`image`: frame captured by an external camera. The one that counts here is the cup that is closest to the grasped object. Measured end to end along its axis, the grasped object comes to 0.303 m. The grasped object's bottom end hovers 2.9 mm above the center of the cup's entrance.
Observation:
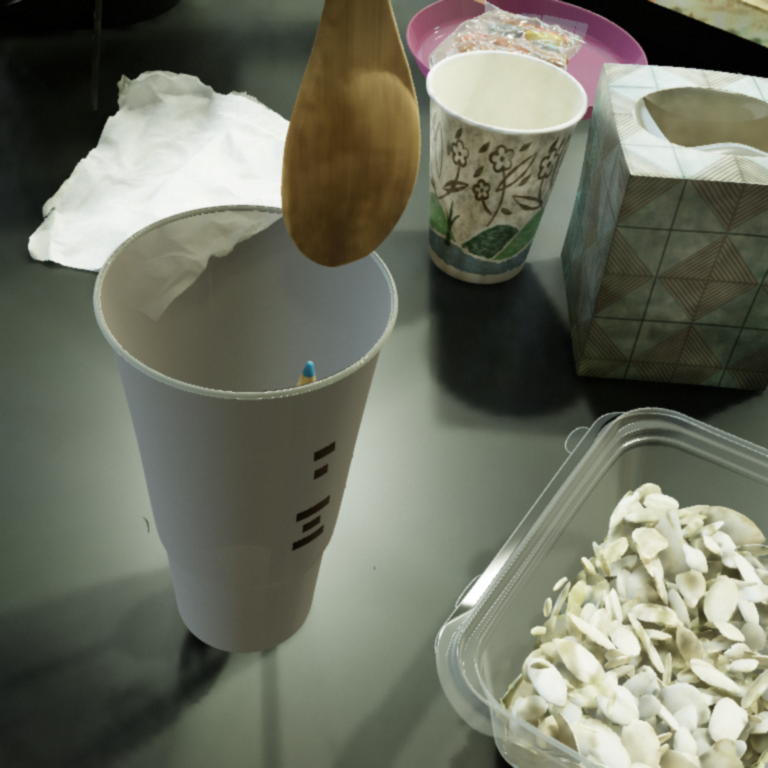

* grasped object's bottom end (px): (346, 260)
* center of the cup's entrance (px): (248, 290)
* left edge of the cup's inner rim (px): (100, 282)
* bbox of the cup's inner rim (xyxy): [100, 207, 391, 390]
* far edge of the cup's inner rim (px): (256, 206)
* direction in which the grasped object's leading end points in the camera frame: [-0.03, 0.70, 0.71]
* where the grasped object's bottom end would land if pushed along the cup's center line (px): (346, 267)
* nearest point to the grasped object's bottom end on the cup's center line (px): (248, 283)
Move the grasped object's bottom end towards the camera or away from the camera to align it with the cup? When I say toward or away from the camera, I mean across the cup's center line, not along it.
towards
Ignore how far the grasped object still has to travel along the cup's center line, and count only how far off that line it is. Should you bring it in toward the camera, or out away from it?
In toward the camera
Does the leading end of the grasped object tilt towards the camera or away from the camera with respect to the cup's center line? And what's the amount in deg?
2° away
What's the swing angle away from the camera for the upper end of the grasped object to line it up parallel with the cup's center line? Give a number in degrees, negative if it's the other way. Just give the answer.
2
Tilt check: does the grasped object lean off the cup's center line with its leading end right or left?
right
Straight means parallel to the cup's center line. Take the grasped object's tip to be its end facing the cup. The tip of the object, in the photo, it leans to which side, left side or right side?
right
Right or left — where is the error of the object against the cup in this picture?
Right
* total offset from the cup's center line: 35.5 mm
